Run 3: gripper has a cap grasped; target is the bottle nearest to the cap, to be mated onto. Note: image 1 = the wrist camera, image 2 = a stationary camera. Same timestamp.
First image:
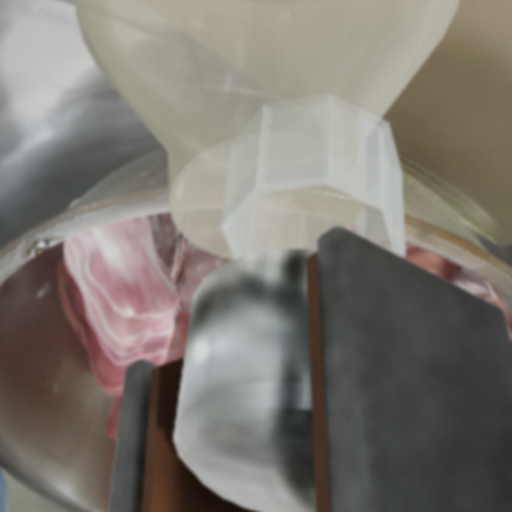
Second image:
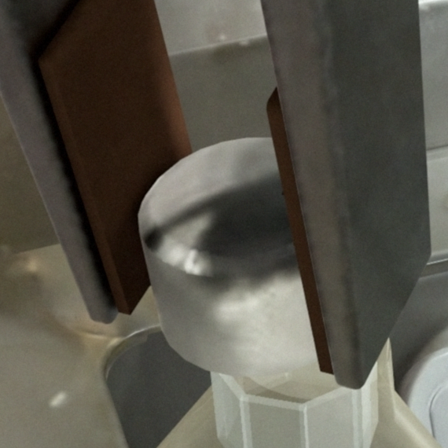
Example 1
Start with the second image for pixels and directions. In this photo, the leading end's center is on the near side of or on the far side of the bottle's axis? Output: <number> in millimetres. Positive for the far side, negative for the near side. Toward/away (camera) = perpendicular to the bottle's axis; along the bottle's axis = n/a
-0.3
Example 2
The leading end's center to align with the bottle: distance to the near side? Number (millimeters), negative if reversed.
-0.3
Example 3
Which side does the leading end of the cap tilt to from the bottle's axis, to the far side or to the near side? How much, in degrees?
1° to the far side
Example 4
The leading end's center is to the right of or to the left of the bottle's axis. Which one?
Left
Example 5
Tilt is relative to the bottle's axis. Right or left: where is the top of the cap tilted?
left
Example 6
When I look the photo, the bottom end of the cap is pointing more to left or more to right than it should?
right
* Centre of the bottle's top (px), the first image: (313, 241)
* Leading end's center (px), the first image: (306, 321)
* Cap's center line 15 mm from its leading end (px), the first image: (301, 428)
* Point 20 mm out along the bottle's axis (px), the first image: (308, 365)
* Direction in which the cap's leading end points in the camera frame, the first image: [0.14, -0.66, 0.73]
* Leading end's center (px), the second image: (261, 302)
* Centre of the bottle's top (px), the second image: (293, 351)
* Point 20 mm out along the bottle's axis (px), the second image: (287, 246)
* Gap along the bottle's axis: 10.1 mm
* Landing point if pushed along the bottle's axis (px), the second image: (265, 354)
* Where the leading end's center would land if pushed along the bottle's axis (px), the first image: (308, 262)
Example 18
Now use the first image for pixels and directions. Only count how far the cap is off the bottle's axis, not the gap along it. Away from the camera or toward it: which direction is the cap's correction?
Toward the camera.
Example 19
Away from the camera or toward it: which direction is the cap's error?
Away from the camera.
